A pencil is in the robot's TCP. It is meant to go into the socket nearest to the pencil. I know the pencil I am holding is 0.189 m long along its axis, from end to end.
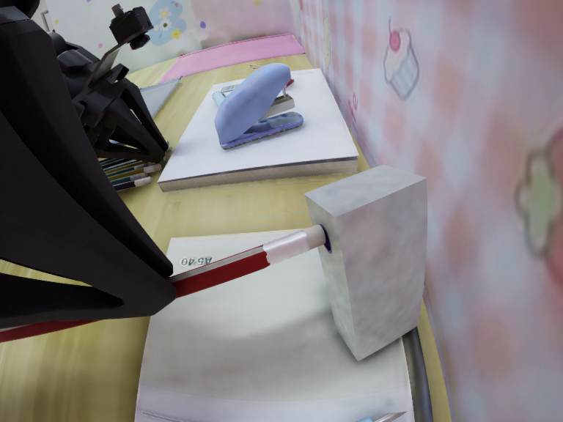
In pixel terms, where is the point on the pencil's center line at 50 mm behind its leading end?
(171, 286)
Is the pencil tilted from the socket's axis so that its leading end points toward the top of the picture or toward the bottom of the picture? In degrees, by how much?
Down, 1 degree
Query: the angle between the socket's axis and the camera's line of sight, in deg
74 degrees
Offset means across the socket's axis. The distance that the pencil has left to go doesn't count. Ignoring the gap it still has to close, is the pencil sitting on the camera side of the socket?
Yes
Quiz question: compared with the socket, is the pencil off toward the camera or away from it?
Toward it
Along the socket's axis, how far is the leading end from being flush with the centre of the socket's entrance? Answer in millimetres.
0.6 mm
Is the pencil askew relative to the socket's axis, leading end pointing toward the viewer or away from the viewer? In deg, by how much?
Away, 1 degree
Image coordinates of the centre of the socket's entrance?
(324, 238)
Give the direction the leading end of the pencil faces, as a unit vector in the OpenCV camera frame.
[0.93, -0.33, 0.17]
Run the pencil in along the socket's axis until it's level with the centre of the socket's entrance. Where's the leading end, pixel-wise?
(323, 232)
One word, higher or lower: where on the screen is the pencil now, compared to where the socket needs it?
higher
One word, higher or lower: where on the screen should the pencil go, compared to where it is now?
lower
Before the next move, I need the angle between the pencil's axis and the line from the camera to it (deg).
73 degrees
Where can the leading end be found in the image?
(322, 233)
